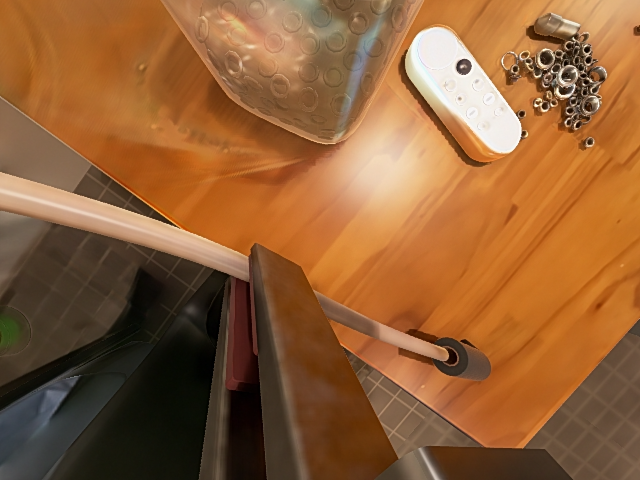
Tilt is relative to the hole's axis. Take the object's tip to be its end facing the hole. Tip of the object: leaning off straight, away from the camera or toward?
Toward

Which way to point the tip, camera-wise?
Away from the camera.

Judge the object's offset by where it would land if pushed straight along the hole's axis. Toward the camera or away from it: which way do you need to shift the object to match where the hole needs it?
Away
